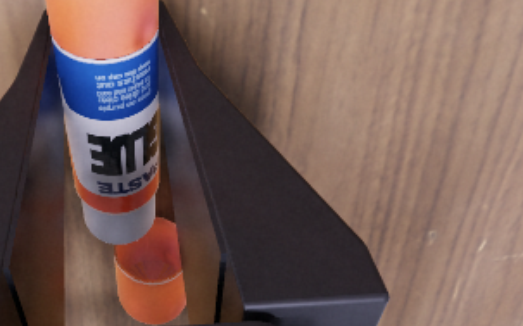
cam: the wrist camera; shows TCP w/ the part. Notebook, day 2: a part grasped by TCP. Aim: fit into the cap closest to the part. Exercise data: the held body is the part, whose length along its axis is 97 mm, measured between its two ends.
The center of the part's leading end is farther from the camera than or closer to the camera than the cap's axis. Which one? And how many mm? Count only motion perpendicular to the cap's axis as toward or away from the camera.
3 mm closer
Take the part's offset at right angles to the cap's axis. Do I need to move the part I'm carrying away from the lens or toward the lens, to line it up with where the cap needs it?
I need to move it away from the lens.
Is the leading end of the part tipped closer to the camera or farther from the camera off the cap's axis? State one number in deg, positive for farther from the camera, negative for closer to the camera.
8
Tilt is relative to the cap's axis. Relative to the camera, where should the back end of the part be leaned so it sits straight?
Away from the camera
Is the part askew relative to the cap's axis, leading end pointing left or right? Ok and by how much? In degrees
0 deg
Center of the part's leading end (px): (119, 210)
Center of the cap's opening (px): (151, 247)
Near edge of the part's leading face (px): (120, 244)
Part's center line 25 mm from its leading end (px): (115, 163)
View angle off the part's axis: 33 deg
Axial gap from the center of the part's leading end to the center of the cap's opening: 23 mm
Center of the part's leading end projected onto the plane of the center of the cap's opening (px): (122, 255)
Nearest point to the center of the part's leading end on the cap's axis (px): (149, 202)
